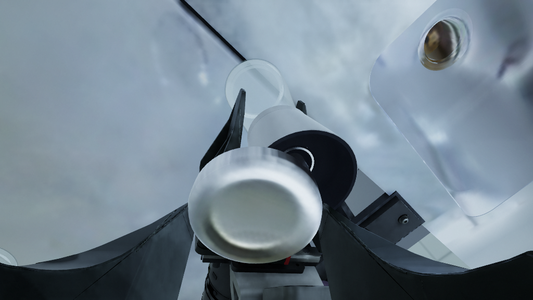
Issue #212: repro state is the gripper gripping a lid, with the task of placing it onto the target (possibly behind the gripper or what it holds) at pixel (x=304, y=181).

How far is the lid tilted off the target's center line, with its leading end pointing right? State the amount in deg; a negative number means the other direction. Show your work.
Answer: Leading end at (255, 202)
10 mm back along its center line: (255, 215)
If it were straight, that would be at (258, 215)
The difference has a component of 3.6 px left
At about 2.09 px/mm, that's 3.6 / 2.09 = 1.7 mm
Its rear end leans asin(1.7 / 10) = 10° that way, so its leading end points right
So: 10
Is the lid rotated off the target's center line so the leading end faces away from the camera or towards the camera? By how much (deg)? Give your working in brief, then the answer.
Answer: Leading end at (255, 202)
10 mm back along its center line: (255, 215)
If it were straight, that would be at (258, 215)
The difference has a component of 0.9 px towards the camera
At about 1.59 px/mm, that's 0.9 / 1.59 = 0.6 mm
Its rear end leans asin(0.6 / 10) = 3° that way, so its leading end points away from the camera
So: Away, 3°
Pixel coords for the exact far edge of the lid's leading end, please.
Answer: (274, 245)
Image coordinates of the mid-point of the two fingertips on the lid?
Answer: (255, 200)
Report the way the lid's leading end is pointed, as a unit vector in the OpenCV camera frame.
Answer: [0.00, -0.48, 0.88]
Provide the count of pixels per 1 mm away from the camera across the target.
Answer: 1.5
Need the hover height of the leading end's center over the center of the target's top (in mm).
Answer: 7.0 mm
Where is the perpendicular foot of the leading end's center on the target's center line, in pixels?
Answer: (308, 189)
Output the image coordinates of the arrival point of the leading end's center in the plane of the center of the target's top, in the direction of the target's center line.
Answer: (253, 194)
